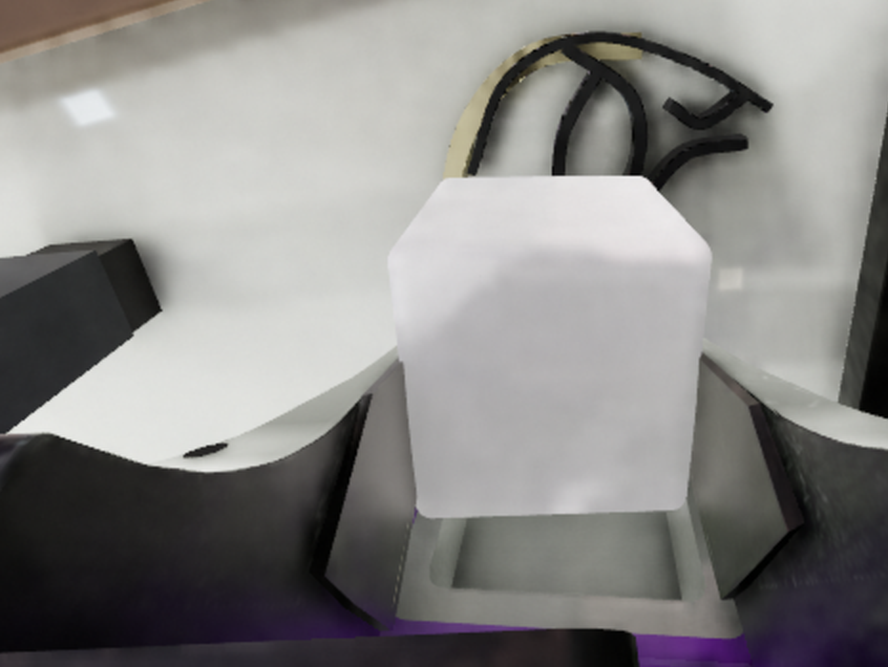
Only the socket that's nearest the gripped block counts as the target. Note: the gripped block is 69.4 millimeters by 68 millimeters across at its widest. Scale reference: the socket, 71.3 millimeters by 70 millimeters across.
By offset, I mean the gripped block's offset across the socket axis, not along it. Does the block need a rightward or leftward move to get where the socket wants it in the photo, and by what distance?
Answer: Rightward, 6 mm
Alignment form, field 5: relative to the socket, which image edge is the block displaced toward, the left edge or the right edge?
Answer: Left edge
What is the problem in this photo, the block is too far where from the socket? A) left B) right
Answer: A
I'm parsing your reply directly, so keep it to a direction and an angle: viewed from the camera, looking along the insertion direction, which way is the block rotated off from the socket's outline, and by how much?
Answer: counterclockwise 5°
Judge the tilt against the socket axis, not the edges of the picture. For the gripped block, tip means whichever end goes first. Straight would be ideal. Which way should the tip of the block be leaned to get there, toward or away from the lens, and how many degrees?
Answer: Away from the lens, 3°
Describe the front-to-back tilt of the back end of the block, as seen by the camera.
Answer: Leaning away from the camera
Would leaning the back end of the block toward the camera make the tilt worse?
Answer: No
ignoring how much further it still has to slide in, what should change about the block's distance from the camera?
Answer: make it closer
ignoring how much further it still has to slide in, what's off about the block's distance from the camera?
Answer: it's too far
